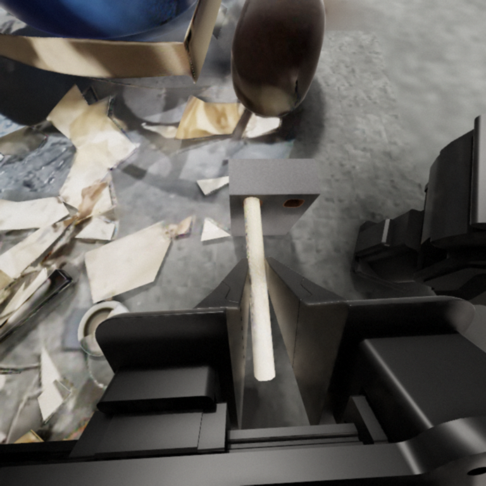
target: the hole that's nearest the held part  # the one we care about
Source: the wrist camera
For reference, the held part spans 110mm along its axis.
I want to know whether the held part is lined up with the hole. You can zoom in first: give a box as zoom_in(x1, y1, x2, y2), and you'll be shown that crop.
zoom_in(200, 170, 300, 270)
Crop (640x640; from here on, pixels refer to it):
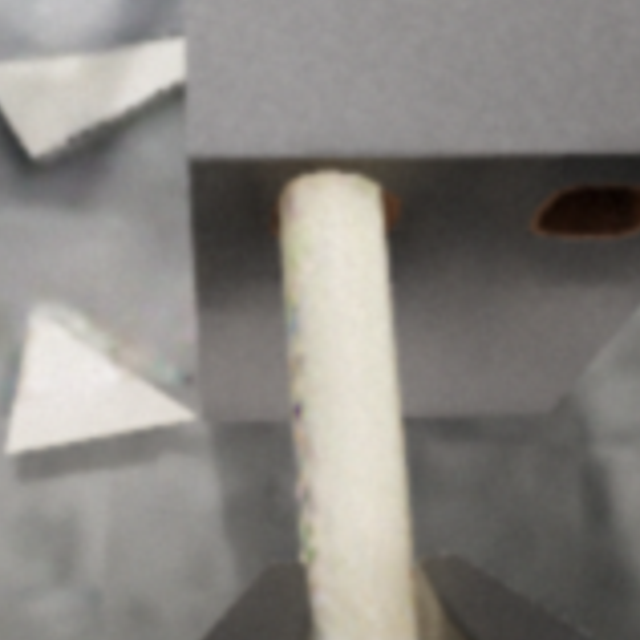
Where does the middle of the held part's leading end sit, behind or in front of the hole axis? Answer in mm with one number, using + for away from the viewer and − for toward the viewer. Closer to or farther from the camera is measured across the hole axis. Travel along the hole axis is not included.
-6.8
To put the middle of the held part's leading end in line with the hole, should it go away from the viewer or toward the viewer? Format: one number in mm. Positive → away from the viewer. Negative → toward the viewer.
6.8
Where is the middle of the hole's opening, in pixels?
(334, 216)
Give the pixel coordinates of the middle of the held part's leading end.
(328, 188)
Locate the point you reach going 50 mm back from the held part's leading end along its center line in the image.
(361, 629)
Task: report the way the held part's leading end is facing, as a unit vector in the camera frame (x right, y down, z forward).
[-0.05, -0.96, 0.27]
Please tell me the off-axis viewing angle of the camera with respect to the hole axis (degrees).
61°
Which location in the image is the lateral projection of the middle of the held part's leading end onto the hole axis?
(334, 217)
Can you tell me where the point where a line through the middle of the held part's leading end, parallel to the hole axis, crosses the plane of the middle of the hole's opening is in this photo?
(328, 187)
